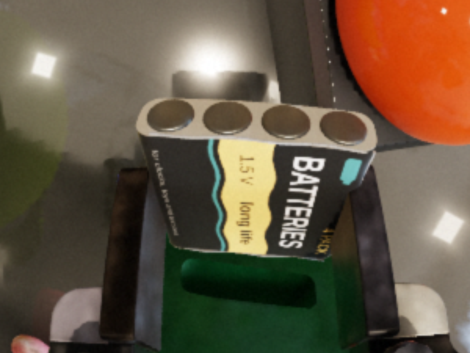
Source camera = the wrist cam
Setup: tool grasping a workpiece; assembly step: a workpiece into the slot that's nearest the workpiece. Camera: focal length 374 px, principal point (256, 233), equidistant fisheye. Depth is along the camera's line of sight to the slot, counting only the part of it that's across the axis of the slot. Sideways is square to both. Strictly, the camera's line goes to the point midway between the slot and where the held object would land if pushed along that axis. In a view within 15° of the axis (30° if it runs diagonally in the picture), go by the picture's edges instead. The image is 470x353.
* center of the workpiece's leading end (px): (251, 238)
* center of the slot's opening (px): (251, 284)
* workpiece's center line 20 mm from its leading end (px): (253, 194)
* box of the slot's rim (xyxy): [179, 256, 317, 309]
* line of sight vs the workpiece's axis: 31°
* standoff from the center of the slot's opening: 25.5 mm
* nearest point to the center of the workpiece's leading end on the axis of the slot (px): (275, 242)
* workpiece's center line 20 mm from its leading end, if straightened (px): (273, 191)
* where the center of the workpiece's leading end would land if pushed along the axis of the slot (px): (230, 281)

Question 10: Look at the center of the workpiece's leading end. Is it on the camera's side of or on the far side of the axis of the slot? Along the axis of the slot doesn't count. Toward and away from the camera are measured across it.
camera's side

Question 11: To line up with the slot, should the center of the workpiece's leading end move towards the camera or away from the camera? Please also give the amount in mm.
2.9 mm away

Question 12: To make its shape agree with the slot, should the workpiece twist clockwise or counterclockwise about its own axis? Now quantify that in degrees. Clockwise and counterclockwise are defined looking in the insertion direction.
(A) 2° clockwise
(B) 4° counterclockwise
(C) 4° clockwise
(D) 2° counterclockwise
B

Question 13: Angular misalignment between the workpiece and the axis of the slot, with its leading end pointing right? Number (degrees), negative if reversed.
11

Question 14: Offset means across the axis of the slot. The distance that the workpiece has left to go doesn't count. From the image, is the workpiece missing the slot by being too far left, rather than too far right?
Yes

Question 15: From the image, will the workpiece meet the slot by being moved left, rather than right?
No

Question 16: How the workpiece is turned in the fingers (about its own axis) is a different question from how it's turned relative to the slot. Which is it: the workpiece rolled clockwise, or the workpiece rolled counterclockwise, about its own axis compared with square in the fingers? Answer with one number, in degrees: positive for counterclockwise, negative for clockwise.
-5

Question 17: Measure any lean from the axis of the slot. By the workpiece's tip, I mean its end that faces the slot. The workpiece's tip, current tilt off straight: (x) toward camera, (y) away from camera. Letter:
y

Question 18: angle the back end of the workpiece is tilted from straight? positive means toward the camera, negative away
+10°
